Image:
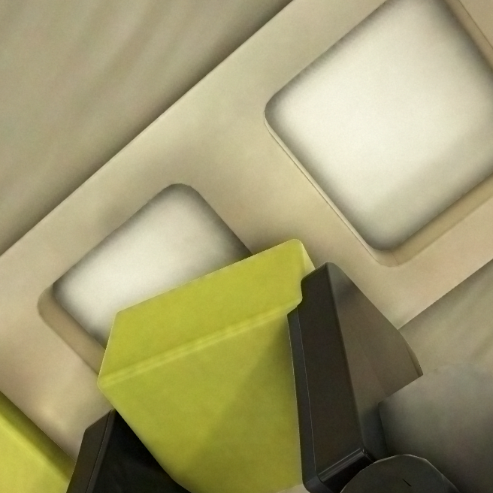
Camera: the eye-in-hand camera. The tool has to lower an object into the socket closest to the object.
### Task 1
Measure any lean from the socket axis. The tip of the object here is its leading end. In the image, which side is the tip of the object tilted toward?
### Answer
Left
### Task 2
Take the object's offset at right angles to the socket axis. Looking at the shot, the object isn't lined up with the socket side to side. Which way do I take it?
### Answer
Left
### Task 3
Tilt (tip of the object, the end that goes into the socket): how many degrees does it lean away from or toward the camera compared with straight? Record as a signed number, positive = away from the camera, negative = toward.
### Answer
-13°
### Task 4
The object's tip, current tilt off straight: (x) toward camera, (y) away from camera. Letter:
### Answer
x
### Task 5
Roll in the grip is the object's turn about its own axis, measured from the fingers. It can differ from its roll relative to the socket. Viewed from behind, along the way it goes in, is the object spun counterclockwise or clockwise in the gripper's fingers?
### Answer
clockwise
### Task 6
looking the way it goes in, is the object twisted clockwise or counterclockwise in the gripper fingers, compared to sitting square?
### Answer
clockwise
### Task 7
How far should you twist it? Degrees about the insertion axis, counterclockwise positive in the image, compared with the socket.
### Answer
+14
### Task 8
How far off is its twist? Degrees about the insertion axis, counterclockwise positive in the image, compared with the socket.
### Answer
-14
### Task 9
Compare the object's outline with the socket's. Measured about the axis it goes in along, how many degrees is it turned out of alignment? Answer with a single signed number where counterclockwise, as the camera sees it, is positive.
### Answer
-14 degrees
